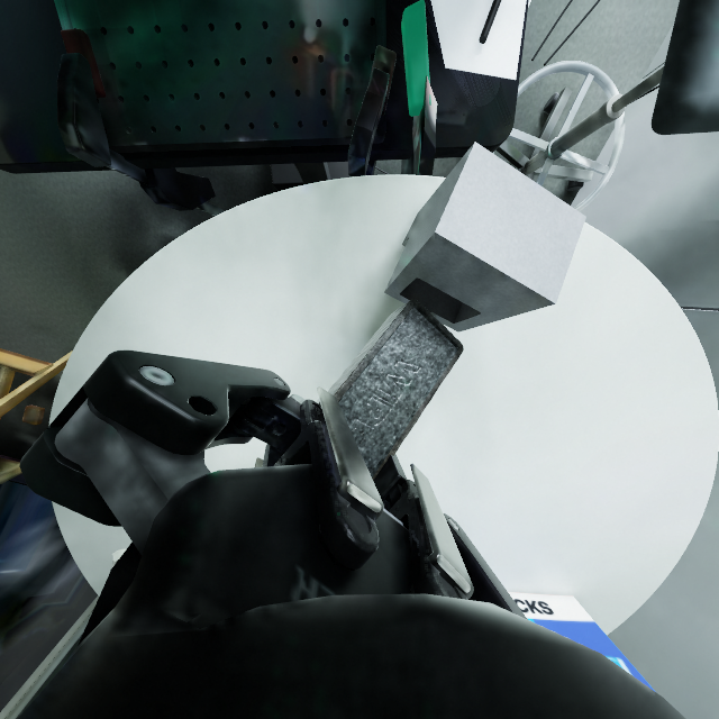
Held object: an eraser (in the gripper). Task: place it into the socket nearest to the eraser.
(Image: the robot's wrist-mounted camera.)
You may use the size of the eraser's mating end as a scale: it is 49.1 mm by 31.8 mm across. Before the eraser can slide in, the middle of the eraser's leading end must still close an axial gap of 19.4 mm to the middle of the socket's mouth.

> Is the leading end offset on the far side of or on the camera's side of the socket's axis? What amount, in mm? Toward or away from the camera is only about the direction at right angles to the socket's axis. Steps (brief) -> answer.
Leading end at (427, 327), socket at (437, 303)
Gap along the axis ≈ 19.4 mm
Pushed straight in, it lands at (437, 303)
Its miss has a component of 0.1 px towards the camera
Scale that way ≈ 0.66 px/mm
Offset = 0.1 / 0.66 = 0.2 mm
=> 0.2 mm to the camera's side
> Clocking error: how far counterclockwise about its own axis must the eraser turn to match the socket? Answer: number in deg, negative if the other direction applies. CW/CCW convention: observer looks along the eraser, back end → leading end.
+3
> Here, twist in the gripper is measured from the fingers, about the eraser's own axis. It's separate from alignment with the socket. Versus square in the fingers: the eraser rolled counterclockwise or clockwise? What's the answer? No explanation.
Clockwise
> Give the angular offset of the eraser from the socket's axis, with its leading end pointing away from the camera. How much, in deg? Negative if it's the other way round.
+11
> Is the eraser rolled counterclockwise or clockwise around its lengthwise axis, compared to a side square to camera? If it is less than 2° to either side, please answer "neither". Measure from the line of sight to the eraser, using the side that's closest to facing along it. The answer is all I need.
Clockwise
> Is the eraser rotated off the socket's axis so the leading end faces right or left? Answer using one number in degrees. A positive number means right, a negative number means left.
+12
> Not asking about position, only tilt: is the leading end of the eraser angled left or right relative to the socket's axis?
Right
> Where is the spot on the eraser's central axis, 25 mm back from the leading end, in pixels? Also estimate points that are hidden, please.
(408, 353)
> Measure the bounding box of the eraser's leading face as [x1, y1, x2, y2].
[394, 296, 465, 351]
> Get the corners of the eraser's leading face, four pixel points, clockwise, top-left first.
(394, 312), (416, 296), (465, 345), (437, 351)
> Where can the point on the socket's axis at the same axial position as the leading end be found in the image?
(427, 327)
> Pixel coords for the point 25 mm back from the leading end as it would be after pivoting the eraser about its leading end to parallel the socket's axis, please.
(414, 359)
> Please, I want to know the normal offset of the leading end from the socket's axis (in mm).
0.3
